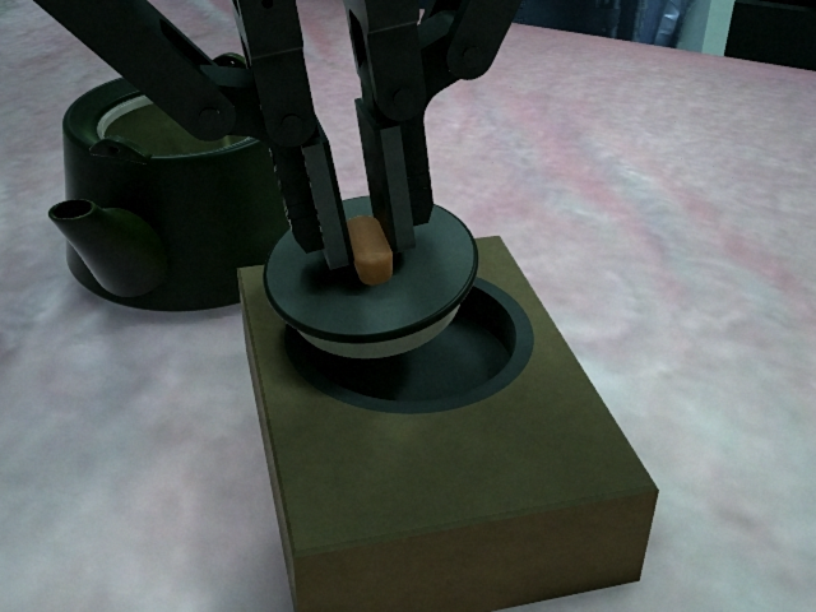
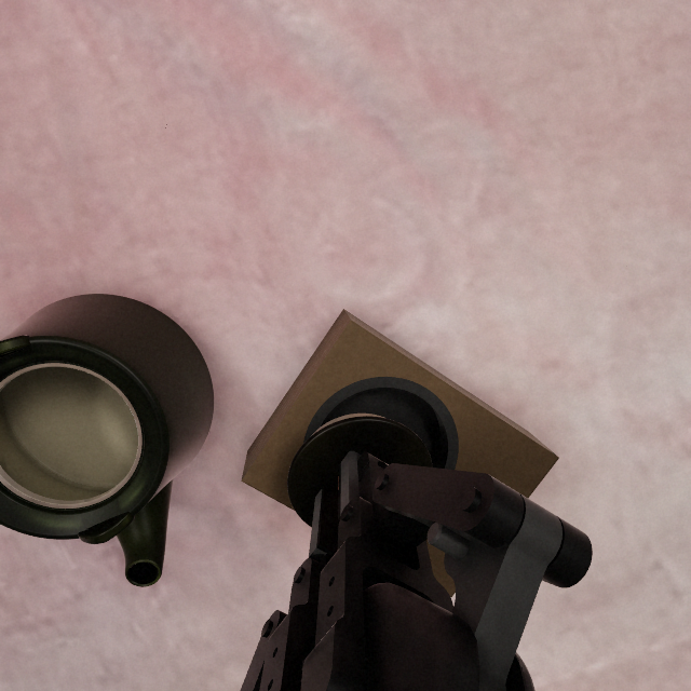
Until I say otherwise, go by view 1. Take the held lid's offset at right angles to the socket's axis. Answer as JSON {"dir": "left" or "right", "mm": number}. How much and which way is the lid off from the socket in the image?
{"dir": "left", "mm": 9.3}
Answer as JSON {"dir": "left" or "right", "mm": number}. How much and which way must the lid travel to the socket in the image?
{"dir": "right", "mm": 9.3}
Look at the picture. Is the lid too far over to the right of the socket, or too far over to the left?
left
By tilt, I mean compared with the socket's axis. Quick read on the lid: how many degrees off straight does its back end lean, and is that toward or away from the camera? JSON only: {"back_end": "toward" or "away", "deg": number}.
{"back_end": "toward", "deg": 9}
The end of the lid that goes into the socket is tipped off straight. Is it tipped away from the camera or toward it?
away
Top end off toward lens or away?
toward
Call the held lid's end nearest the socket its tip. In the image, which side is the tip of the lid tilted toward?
Right
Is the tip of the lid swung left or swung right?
It's swung right.
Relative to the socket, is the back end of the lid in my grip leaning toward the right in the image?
No
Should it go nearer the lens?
Yes
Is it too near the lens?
No
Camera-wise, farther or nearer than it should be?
Farther
